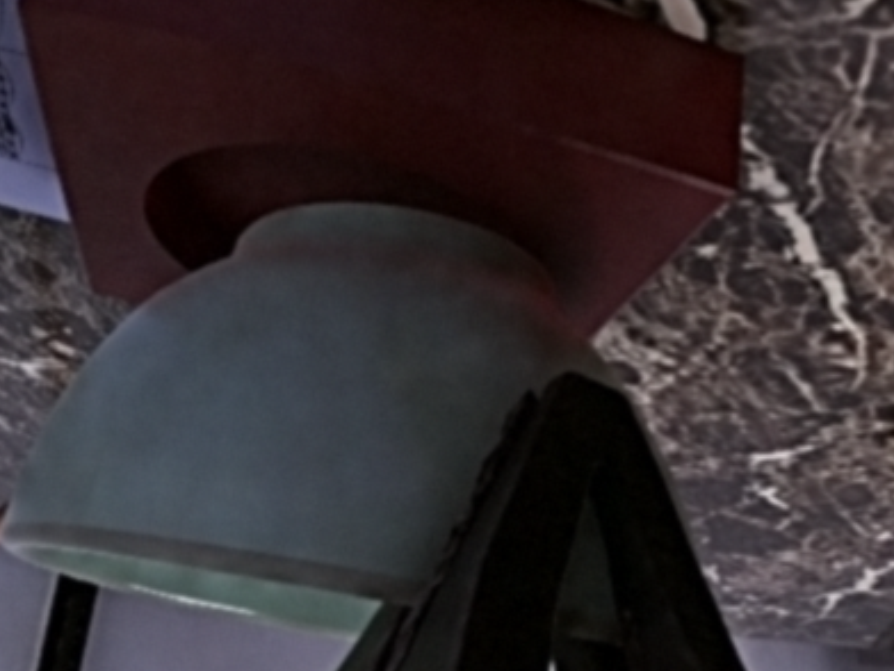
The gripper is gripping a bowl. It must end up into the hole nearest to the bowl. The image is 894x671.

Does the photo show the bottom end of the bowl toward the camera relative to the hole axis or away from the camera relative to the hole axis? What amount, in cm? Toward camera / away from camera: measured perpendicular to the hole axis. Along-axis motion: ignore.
Toward, 0.5 cm

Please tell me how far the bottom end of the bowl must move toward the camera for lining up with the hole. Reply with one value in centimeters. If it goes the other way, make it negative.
-0.5

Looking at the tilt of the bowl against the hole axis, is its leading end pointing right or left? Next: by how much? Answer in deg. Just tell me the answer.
Left, 3 deg

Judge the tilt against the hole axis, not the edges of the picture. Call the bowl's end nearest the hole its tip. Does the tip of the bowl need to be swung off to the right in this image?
Yes.

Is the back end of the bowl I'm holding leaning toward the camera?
No.

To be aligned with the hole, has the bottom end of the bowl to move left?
Yes

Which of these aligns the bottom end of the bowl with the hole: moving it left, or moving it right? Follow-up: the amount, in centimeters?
Left, 1.1 cm

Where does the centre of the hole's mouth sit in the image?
(339, 257)

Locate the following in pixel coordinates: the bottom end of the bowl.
(395, 274)

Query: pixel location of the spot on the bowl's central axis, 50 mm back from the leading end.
(351, 551)

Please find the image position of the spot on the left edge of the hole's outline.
(144, 213)

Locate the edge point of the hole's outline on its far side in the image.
(326, 331)

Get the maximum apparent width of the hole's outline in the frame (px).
408 px

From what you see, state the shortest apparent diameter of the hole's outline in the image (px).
178 px

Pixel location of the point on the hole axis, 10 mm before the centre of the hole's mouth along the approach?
(327, 306)

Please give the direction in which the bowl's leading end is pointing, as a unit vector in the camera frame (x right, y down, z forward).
[0.12, -0.95, 0.28]

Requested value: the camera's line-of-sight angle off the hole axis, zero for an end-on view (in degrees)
64 deg

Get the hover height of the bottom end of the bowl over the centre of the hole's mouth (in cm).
0.3 cm

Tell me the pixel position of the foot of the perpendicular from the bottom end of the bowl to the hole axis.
(335, 273)

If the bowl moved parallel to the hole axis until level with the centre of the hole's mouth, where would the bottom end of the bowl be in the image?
(398, 259)

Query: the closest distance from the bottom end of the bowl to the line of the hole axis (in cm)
1.2 cm
